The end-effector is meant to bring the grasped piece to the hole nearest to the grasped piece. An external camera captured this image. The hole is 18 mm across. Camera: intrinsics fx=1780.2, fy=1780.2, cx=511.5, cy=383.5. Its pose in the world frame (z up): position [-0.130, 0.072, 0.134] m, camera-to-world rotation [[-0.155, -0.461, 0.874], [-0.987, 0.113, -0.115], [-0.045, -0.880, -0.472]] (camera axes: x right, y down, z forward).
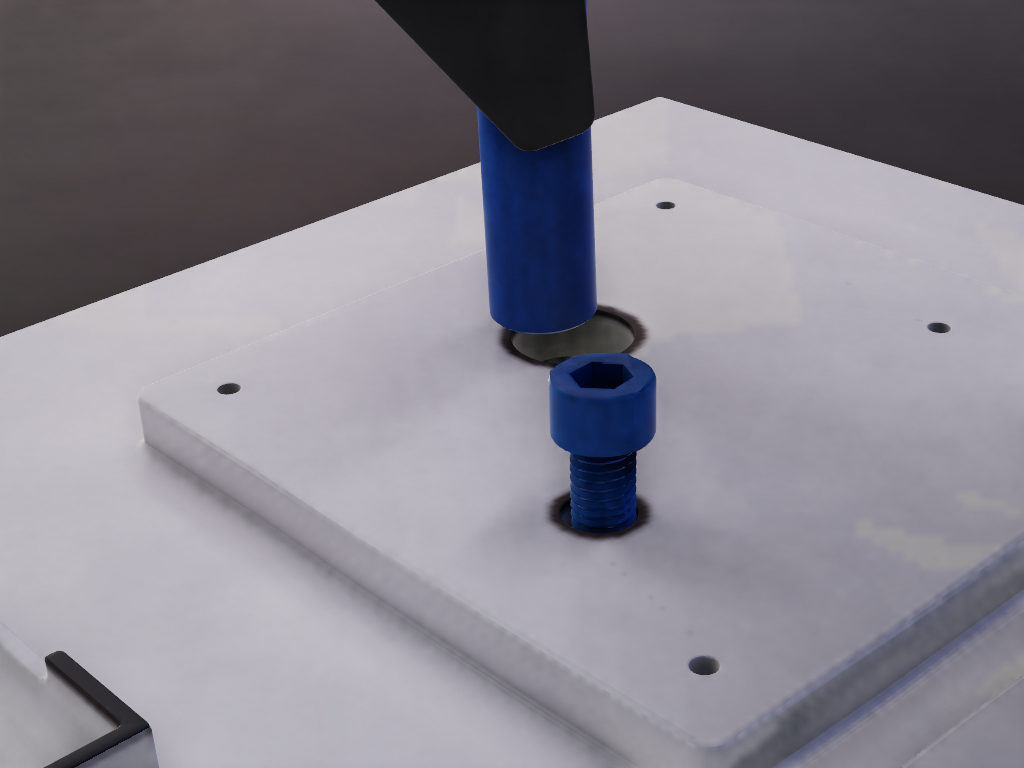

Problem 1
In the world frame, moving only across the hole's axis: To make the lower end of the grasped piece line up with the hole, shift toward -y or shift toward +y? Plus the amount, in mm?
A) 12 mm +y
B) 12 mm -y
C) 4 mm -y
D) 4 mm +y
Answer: C
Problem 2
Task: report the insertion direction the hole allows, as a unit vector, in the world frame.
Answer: [0.00, 0.00, -1.00]
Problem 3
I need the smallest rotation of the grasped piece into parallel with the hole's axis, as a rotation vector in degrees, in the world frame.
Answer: [0, 0, 0]
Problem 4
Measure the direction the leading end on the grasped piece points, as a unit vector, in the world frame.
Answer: [0.00, -0.01, -1.00]
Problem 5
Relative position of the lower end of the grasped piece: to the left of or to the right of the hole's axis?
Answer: left
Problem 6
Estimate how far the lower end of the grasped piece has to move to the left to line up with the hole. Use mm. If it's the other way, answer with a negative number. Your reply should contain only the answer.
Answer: -4
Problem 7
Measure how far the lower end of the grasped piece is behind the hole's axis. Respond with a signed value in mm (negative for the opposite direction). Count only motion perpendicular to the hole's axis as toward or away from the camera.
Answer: 1
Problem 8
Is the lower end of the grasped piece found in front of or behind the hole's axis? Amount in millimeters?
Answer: behind, 1 mm
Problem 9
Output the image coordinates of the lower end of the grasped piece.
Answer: [543, 312]
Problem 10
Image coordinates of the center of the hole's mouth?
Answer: [572, 334]
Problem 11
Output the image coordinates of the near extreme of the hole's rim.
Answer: [574, 363]
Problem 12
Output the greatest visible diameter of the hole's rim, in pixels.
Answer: 122 px
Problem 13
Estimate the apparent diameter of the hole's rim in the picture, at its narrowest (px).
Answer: 54 px
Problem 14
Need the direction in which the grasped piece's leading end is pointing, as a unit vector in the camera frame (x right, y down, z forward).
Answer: [0.05, 0.88, 0.47]
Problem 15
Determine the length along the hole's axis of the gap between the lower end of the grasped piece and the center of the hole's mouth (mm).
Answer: 3 mm
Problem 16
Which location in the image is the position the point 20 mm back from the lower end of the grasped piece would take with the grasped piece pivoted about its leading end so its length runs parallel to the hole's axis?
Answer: [538, 185]
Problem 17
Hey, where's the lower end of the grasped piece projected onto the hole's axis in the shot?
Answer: [572, 314]
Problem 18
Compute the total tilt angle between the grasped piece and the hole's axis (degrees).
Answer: 0°
